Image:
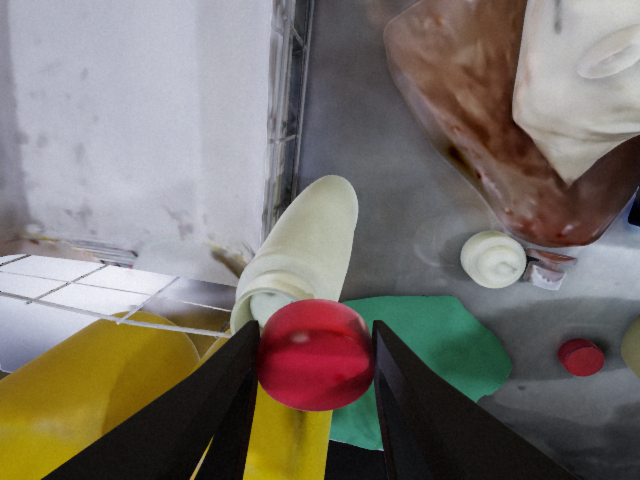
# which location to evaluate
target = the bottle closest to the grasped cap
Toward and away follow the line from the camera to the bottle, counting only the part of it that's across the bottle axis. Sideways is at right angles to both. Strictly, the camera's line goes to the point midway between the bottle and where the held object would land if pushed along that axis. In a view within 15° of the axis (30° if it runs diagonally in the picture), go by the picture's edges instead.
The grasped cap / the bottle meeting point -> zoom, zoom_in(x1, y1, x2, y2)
zoom_in(180, 180, 460, 460)
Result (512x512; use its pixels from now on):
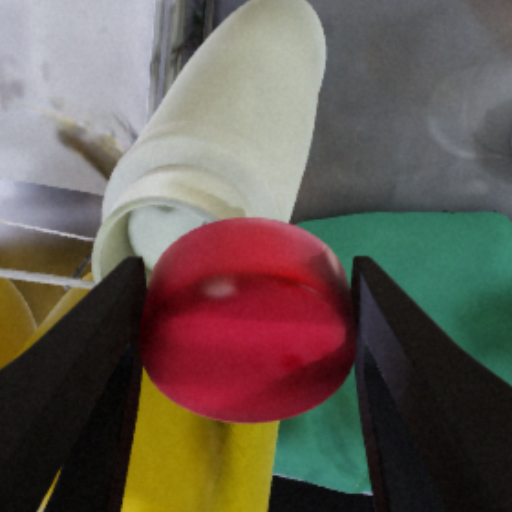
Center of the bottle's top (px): (166, 270)
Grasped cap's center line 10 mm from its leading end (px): (248, 338)
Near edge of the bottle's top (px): (190, 202)
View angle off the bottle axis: 34 deg
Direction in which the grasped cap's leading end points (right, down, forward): [0.00, -0.45, 0.89]
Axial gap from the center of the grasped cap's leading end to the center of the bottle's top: 7.0 mm
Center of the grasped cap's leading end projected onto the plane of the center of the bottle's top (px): (253, 277)
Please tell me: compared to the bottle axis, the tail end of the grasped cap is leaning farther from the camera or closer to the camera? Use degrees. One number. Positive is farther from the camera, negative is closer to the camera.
+9
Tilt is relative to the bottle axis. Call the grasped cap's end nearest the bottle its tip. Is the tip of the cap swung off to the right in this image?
No.
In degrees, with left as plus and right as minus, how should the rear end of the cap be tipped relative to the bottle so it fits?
+11°
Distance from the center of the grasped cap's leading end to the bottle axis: 18.3 mm
